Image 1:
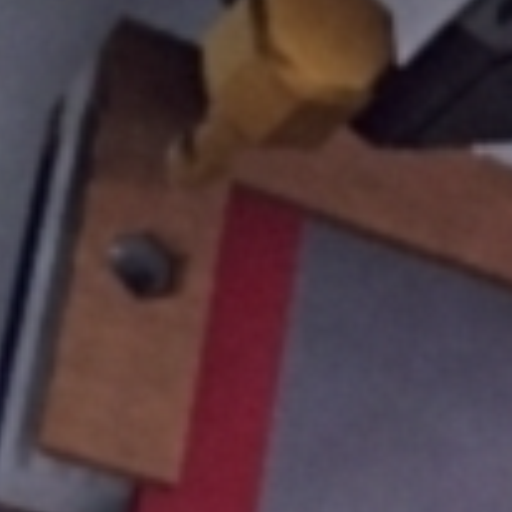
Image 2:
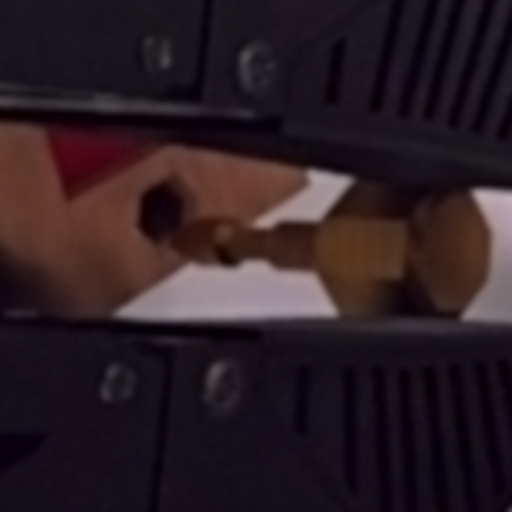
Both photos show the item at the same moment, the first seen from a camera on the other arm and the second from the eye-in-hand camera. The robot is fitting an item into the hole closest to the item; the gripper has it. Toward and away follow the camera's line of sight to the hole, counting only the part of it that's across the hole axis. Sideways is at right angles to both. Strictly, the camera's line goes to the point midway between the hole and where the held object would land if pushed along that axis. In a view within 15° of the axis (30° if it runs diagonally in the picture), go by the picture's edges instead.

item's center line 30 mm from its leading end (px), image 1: [300, 55]
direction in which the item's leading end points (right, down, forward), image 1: [-0.57, 0.29, 0.77]
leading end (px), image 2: [175, 240]
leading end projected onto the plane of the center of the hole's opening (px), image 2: [127, 237]
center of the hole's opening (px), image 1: [146, 259]

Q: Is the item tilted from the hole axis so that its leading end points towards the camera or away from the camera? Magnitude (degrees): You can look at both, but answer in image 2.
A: away, 1°
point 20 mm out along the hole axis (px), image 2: [315, 223]
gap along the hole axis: 6.5 mm
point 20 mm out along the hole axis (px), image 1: [216, 182]
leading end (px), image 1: [179, 182]

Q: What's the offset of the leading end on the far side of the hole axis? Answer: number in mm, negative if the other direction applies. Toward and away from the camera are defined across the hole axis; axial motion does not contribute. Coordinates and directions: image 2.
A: -5.8
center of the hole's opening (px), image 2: [167, 214]
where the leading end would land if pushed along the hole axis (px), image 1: [157, 206]

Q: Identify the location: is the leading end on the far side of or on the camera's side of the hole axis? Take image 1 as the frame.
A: far side
